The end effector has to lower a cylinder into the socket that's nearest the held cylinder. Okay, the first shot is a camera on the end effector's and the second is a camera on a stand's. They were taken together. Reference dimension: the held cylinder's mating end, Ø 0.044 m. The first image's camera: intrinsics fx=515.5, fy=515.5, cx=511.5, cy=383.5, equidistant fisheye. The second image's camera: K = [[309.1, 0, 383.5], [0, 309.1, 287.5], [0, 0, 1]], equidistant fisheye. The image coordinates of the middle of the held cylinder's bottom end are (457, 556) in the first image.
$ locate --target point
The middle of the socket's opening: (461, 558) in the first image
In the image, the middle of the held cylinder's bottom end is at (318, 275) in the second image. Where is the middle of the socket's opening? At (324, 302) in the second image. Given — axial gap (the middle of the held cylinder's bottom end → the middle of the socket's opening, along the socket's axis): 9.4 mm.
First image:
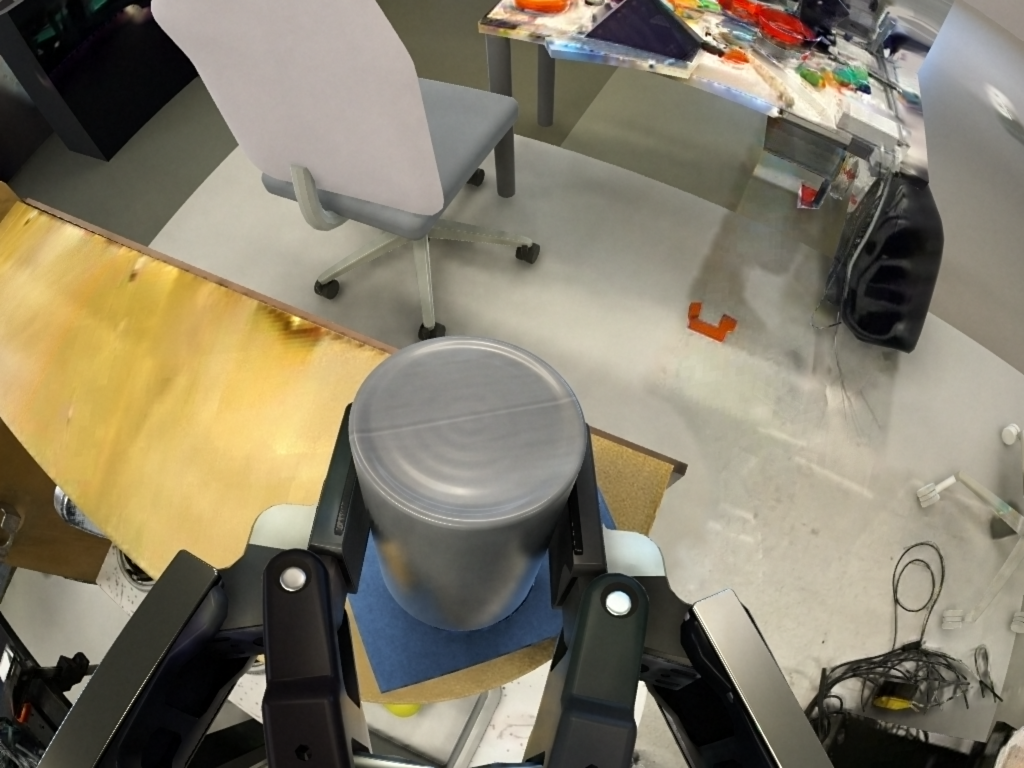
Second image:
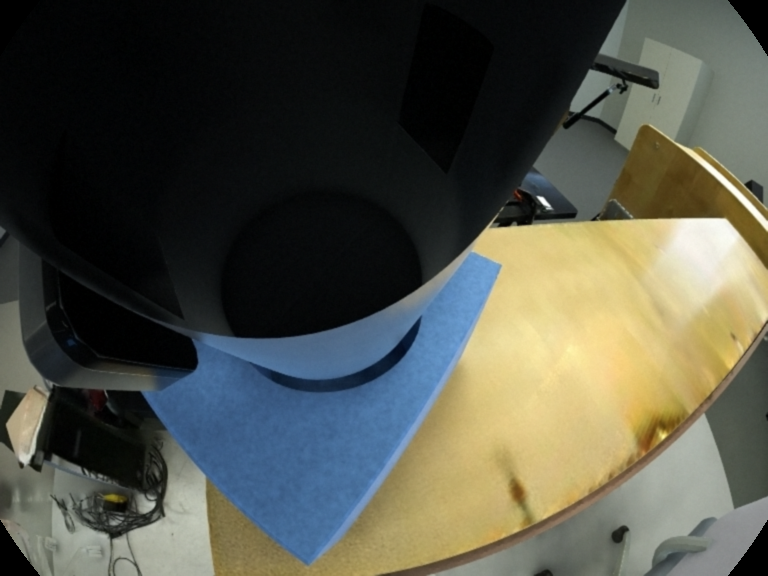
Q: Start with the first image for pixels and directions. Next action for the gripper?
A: Tilt the cylinder's rear end 9 degrees left and 19 degrees toward the bottom of the picture, pivoting on its leading end. Then push it straight in.
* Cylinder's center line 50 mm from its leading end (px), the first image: (468, 456)
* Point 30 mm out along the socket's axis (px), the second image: (304, 191)
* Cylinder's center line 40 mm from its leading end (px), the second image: (277, 124)
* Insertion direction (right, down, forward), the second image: [-0.02, 0.65, 0.76]
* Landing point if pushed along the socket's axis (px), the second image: (323, 302)
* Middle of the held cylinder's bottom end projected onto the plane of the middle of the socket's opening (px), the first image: (462, 558)
